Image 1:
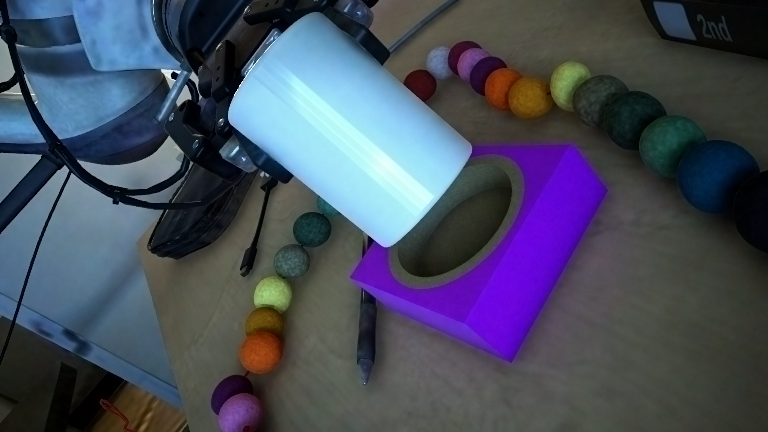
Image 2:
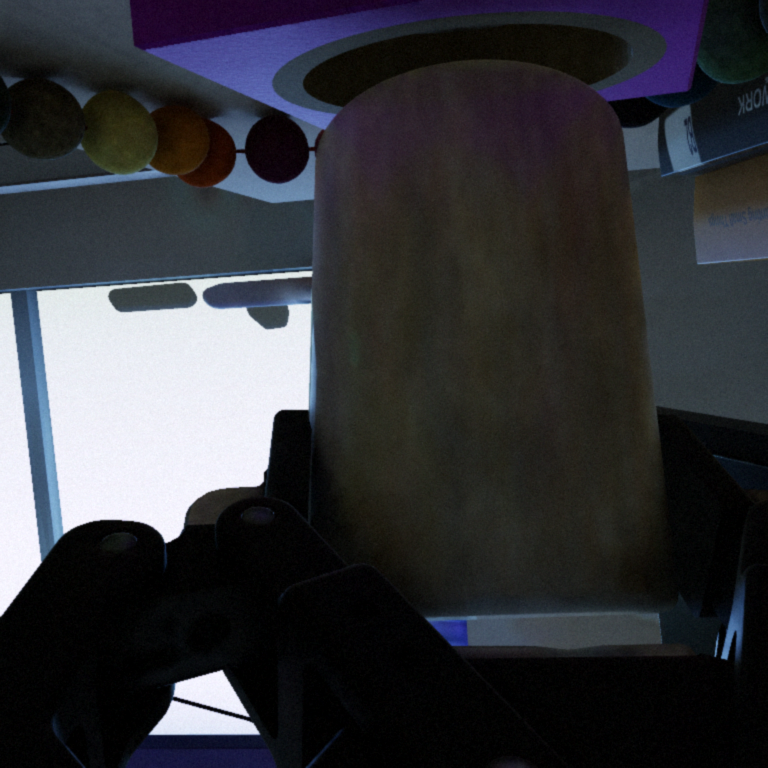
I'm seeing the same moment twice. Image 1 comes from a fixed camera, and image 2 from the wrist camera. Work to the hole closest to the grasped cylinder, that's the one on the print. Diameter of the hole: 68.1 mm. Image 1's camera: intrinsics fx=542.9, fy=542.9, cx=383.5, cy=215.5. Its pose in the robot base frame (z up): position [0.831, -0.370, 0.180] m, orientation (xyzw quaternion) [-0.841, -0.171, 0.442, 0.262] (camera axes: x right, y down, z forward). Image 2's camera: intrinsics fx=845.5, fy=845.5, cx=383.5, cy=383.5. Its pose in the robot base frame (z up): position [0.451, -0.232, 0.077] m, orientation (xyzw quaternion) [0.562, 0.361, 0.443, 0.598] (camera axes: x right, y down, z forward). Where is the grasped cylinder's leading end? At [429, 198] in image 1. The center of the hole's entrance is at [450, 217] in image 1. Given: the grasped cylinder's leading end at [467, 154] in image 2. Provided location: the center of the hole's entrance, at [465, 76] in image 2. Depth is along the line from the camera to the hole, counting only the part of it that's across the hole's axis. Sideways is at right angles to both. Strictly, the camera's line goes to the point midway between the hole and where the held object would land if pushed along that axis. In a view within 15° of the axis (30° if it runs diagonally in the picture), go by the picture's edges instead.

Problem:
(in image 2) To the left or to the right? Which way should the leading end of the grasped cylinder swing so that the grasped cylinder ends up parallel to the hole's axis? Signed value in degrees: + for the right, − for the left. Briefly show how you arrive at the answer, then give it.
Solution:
Leading end at [467, 154]
50 mm back along its center line: [479, 381]
If it were straight, that would be at [480, 390]
The difference has a component of 0.1 px to the right
At about 4.92 px/mm, that's 0.1 / 4.92 = 0.0 mm
Its back end leans asin(0.0 / 50) = 0° that way
So: 0
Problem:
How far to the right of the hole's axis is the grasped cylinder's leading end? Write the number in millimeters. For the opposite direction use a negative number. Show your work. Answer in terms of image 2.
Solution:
Leading end at [467, 154], hole at [465, 76]
Gap along the axis ≈ 16.2 mm
Pushed straight in, it lands at [462, 75]
Its miss has a component of 2.5 px to the left
Scale that way ≈ 4.83 px/mm
Offset = 2.5 / 4.83 = 0.5 mm
So: -0.5
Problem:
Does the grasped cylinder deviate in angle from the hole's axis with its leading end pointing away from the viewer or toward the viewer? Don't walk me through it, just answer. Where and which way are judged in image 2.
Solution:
away
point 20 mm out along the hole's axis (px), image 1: [425, 192]
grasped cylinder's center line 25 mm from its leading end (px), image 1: [388, 163]
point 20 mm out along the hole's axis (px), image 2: [470, 173]
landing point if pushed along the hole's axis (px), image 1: [449, 218]
